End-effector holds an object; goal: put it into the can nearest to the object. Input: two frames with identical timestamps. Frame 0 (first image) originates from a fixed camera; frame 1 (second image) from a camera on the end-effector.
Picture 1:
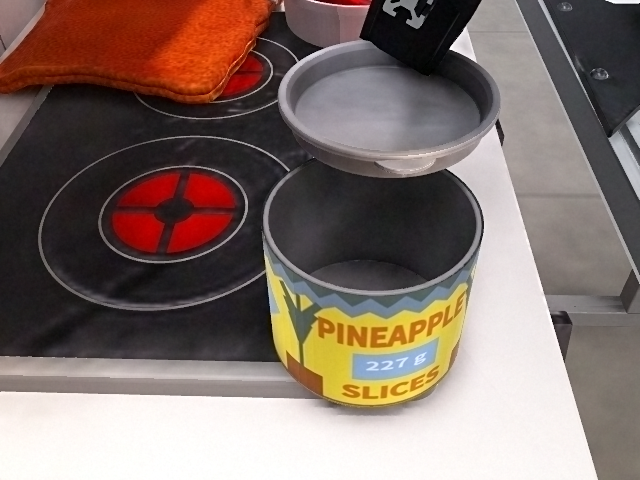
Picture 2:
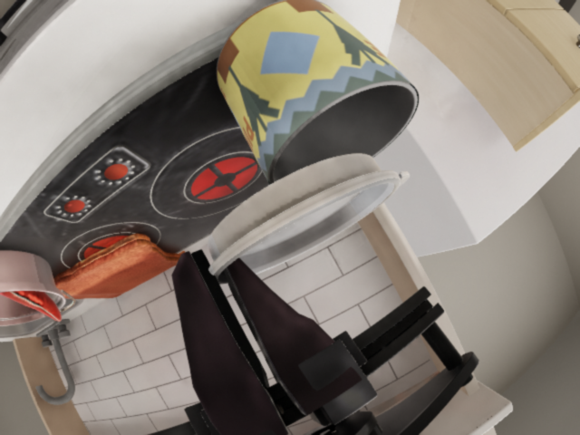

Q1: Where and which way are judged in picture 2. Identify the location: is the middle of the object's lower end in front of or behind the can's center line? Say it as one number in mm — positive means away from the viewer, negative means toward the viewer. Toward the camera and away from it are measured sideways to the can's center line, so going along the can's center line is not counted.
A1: -10
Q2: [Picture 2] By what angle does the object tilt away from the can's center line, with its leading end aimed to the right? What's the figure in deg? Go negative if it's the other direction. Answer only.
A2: 0
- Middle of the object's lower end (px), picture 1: [386, 118]
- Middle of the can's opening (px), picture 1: [371, 213]
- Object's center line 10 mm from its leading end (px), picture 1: [388, 89]
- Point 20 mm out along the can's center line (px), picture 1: [374, 156]
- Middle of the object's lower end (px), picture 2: [294, 210]
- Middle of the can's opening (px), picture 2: [348, 145]
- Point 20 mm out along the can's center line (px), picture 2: [378, 192]
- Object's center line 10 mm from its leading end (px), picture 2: [309, 238]
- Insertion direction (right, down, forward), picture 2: [-0.45, -0.86, 0.24]
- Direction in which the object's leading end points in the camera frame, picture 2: [-0.46, -0.86, 0.24]
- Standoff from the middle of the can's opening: 13 mm
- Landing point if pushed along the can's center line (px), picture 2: [276, 175]
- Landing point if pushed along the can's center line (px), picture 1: [384, 154]
